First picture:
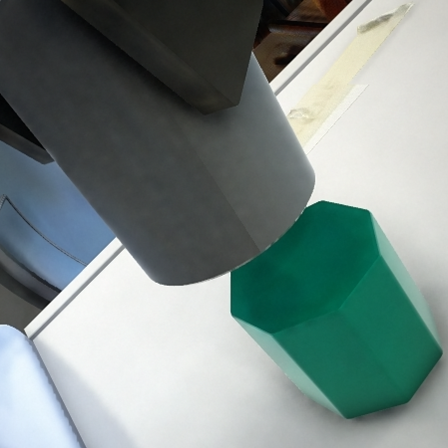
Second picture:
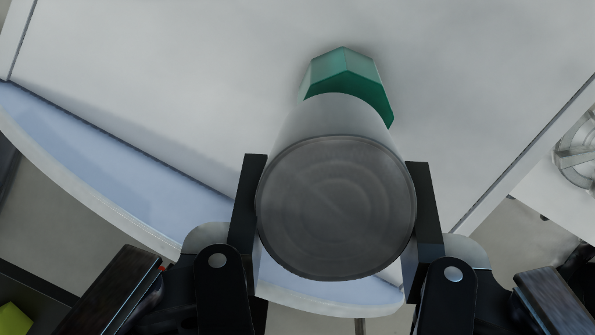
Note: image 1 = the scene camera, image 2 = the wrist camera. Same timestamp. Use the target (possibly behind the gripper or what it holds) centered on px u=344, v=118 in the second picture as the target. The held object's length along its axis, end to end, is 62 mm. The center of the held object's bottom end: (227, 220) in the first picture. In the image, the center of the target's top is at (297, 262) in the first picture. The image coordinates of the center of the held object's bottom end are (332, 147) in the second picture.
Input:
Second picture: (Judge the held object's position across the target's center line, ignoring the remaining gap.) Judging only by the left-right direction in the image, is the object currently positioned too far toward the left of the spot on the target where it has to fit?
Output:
Yes

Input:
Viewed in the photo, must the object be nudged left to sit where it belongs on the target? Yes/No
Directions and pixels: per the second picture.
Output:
No

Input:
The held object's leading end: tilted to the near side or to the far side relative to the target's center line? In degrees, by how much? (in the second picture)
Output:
far side, 9°
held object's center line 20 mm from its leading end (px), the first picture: (179, 148)
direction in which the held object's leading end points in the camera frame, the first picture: [0.54, 0.70, 0.47]
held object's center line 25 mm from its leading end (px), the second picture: (333, 168)
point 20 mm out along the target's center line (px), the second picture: (347, 137)
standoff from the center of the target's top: 20.6 mm
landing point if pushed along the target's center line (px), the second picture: (331, 127)
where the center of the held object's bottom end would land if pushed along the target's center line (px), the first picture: (273, 276)

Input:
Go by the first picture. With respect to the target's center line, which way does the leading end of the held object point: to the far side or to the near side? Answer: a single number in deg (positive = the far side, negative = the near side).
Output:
-7
